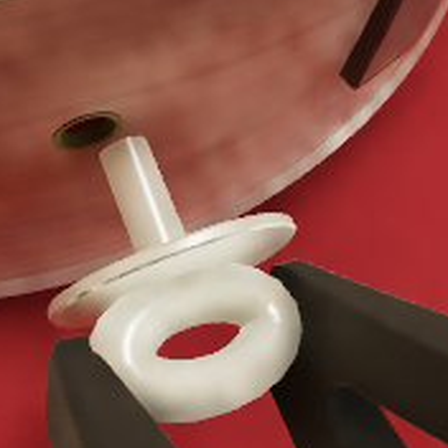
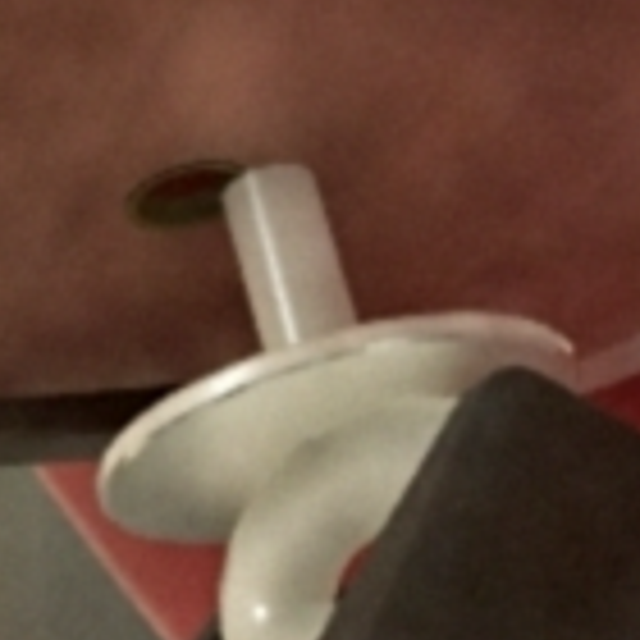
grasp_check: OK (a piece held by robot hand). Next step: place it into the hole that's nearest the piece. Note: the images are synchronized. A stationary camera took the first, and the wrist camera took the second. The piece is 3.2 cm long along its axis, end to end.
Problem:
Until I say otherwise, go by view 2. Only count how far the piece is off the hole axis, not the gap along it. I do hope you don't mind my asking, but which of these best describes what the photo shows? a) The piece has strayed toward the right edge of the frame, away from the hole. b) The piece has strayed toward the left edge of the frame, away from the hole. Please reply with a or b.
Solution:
a

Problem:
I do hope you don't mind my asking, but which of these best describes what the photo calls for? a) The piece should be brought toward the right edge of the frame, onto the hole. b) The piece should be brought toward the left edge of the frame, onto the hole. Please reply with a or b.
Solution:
b

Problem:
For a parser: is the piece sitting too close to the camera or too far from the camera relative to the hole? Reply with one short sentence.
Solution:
It is too close to the camera.
